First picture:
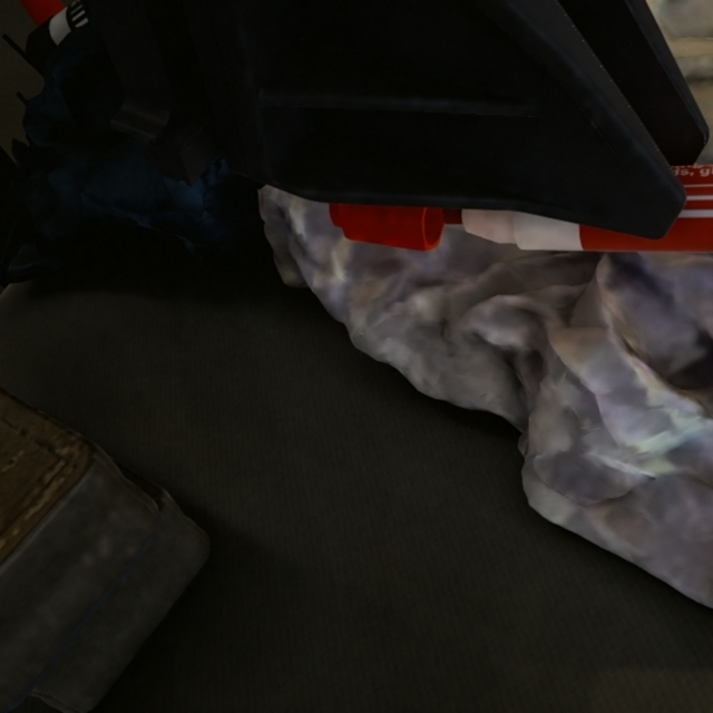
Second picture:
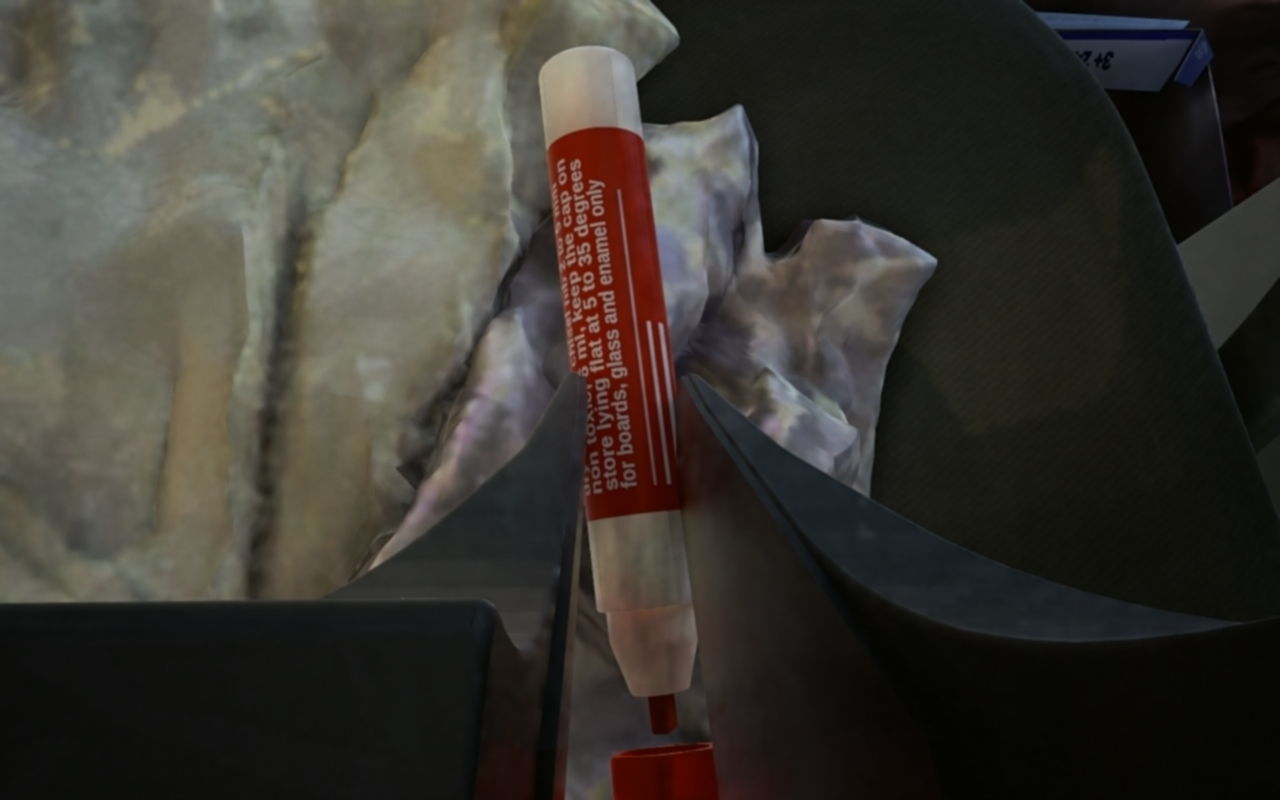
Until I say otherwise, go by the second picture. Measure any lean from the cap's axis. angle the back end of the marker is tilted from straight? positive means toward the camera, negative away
+7°

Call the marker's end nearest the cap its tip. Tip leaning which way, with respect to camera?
Away from the camera.

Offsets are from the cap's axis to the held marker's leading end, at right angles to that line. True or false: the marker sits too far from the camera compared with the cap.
False

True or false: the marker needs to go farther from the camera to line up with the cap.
True

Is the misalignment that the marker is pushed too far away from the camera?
No
